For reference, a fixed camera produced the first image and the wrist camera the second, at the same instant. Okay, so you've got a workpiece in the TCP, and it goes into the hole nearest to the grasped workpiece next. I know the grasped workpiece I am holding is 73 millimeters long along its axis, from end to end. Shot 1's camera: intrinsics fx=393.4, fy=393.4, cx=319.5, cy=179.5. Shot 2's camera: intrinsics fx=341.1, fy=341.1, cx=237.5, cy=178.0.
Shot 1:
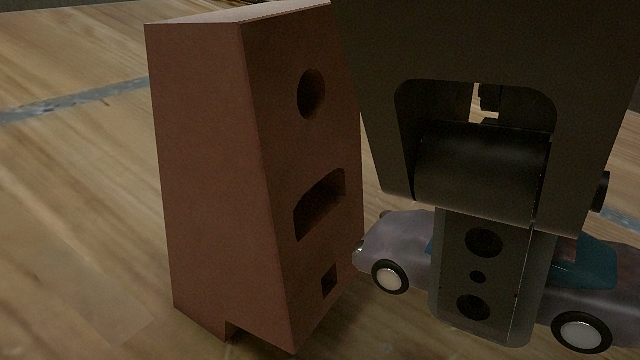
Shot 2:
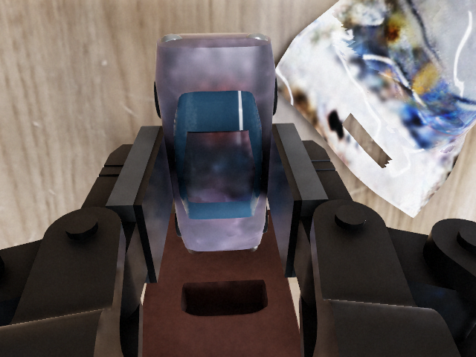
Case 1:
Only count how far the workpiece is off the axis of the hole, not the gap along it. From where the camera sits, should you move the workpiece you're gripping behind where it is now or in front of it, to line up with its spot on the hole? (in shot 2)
In front
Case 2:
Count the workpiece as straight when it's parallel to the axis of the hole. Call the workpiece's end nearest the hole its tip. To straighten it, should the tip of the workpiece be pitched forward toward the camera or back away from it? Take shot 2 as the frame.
The tip should be pitched forward toward the camera.
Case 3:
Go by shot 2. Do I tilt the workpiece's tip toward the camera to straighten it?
Yes.
